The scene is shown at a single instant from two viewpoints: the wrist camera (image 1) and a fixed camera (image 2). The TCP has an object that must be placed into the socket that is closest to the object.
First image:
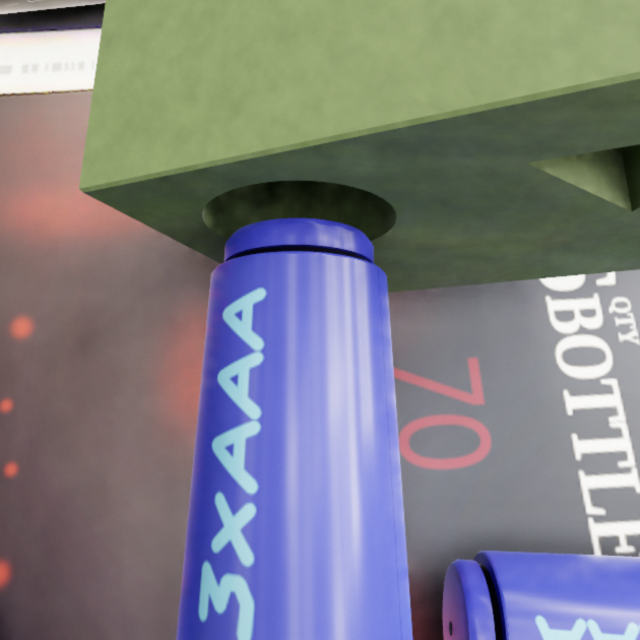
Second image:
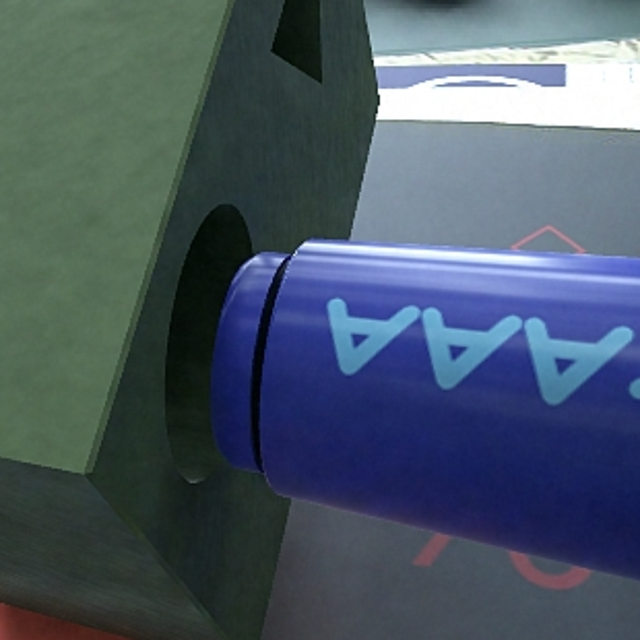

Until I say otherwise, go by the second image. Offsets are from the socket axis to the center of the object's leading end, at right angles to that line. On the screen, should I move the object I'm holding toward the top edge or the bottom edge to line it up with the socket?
top
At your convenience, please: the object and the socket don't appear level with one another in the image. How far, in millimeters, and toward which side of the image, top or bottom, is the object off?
Toward the bottom, 1.5 mm
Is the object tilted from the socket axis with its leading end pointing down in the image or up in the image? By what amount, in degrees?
0°
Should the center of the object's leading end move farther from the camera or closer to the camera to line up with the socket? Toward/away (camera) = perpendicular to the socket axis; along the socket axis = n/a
closer
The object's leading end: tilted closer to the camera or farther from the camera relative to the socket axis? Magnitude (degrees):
0°
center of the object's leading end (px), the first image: [299, 237]
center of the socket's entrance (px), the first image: [299, 221]
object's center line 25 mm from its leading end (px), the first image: [297, 372]
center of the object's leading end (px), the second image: [235, 357]
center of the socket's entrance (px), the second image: [214, 342]
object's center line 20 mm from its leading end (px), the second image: [398, 381]
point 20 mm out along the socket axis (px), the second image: [376, 364]
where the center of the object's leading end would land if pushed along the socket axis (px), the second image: [216, 354]
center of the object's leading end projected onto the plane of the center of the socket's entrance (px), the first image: [299, 225]
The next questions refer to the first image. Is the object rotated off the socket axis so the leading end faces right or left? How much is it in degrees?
0°
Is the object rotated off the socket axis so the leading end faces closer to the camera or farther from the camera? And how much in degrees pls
0°
